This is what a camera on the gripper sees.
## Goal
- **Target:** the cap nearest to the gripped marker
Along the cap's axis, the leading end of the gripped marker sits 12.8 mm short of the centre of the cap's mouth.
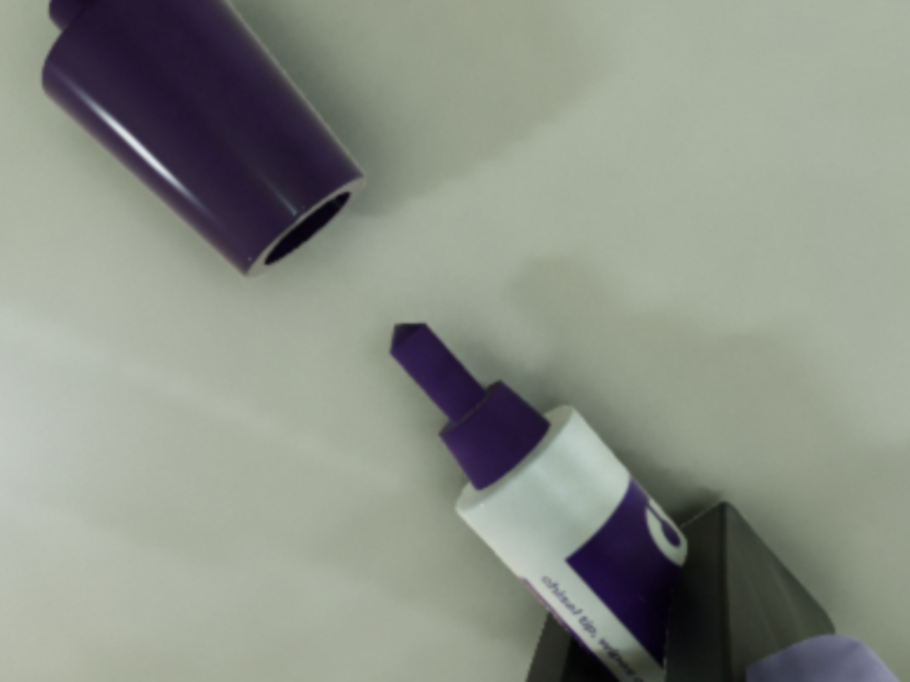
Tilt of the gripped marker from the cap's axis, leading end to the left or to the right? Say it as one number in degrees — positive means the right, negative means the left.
1

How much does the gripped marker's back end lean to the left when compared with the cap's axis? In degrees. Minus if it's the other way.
1

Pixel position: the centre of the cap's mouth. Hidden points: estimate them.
[308, 228]

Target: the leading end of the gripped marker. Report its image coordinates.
[394, 323]

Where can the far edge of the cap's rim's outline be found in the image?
[314, 234]

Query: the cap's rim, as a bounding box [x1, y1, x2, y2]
[264, 191, 350, 265]

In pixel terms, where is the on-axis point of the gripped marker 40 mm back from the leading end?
[633, 589]

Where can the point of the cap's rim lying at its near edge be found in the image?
[301, 221]

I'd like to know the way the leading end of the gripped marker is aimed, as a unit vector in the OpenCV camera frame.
[-0.64, -0.75, -0.16]

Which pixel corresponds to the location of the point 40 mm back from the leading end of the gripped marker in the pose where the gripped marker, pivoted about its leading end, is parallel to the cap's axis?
[637, 584]

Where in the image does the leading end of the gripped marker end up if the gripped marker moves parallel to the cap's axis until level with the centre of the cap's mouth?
[308, 231]

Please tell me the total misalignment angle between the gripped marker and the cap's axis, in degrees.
1 deg
